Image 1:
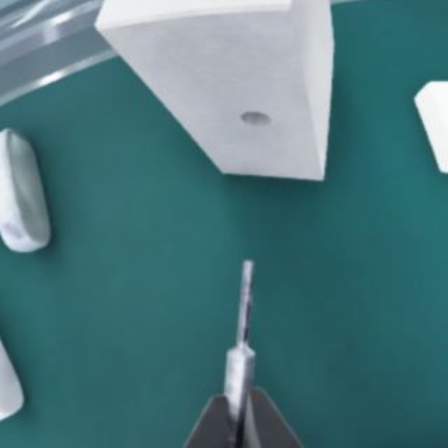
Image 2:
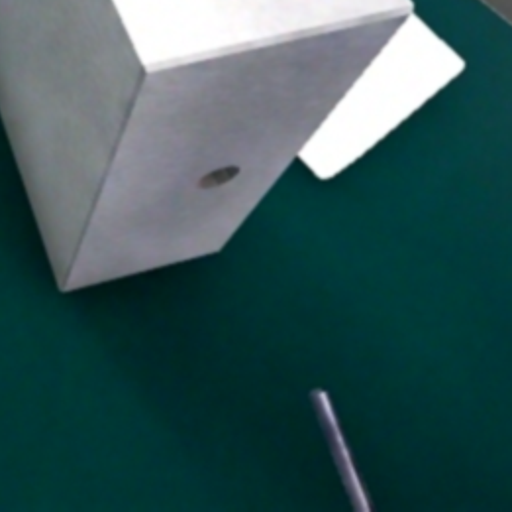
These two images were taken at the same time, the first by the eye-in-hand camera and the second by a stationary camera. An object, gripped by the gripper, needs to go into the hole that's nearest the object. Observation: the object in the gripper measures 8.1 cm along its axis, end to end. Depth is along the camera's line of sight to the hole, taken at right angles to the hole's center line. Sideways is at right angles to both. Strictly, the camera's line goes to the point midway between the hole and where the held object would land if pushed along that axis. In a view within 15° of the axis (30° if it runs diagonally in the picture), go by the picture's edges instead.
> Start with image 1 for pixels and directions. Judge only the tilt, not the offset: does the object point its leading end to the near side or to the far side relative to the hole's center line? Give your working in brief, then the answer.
If it were straight, the object would be seen about 83° from end-on
It's seen about 94° from end-on
Its rear end leans 94 - 83 = 11° to the far side, so its leading end points to the near side
Final answer: Near side

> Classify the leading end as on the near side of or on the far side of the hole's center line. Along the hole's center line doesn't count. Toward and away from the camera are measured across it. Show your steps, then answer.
Image 1: leading end at [249, 260], hole at [256, 119]
Image 2: leading end at [316, 389], hole at [217, 177]
Let g be the gap along the axis, d the offset away from image 1's camera, and s the offset to the right in image 1
s ≈ 2.9 mm
In image 1 it looks 27.2 mm out along the axis: 0.89 g + 0.45 d - 0.01 s = 27.2
In image 2 it looks -0.3 mm across the axis (right is positive): -0.66 d + 0.75 s = -0.3
Solving: g = 28.7 mm, d = 3.7 mm
Final answer: Far side

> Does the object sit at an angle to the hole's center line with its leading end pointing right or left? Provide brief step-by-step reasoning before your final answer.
Leading end at [249, 260]
30 mm back along its center line: [236, 400]
If it were straight, that would be at [225, 408]
The difference has a component of 10.2 px right
At about 4.85 px/mm, that's 10.2 / 4.85 = 2.1 mm
Its rear end leans asin(2.1 / 30) = 4° that way, so its leading end points left
Final answer: Left

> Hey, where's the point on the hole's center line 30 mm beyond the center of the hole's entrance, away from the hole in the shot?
[233, 262]

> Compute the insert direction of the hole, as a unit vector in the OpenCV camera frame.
[0.16, -0.98, 0.09]

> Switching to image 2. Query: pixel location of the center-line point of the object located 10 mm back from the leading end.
[350, 474]

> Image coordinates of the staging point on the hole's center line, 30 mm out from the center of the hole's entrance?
[322, 398]

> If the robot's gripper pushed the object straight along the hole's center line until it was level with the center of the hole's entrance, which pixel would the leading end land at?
[220, 188]

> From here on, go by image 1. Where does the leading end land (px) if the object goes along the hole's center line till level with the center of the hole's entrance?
[268, 128]

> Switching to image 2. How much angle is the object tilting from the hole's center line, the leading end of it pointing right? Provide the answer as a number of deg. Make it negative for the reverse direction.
+4

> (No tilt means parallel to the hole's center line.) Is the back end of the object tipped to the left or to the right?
left
